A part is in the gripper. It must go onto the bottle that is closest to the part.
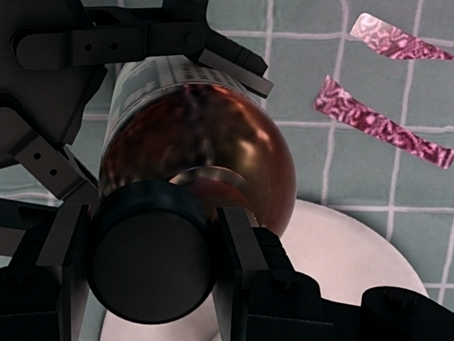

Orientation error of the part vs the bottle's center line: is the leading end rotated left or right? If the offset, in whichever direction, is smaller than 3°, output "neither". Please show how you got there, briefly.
Leading end at [151, 237]
10 mm back along its center line: [151, 255]
If it were straight, that would be at [152, 255]
The difference has a component of 0.7 px left
At about 4.32 px/mm, that's 0.7 / 4.32 = 0.2 mm
Its back end leans asin(0.2 / 10) = 1° that way, so its leading end points right
Answer: neither

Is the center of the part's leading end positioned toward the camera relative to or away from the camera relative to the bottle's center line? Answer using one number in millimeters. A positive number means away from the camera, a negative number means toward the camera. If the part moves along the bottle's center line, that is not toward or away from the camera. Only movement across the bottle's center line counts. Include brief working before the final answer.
Leading end at [151, 237], bottle at [212, 242]
Gap along the axis ≈ 4.0 mm
Pushed straight on, it lands at [151, 231]
Its miss has a component of 20.7 px toward the camera
Scale that way ≈ 3.65 px/mm
Offset = 20.7 / 3.65 = 5.7 mm
Answer: -5.7

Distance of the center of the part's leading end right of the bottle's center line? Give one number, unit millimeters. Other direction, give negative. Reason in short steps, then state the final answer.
Leading end at [151, 237], bottle at [212, 242]
Gap along the axis ≈ 4.0 mm
Pushed straight on, it lands at [151, 231]
Its miss has a component of 58.6 px left
Scale that way ≈ 3.95 px/mm
Offset = 58.6 / 3.95 = 14.8 mm
Answer: -14.8

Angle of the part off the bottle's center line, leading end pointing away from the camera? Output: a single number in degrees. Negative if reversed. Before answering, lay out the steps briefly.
If it were straight, the part would be seen about 23° from end-on
It's seen about 25° from end-on
Its back end leans 25 - 23 = 2° away from the camera, so its leading end points toward the camera
Answer: -2
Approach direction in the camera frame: [-0.03, -0.28, 0.96]
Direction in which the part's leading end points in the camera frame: [-0.01, -0.30, 0.96]
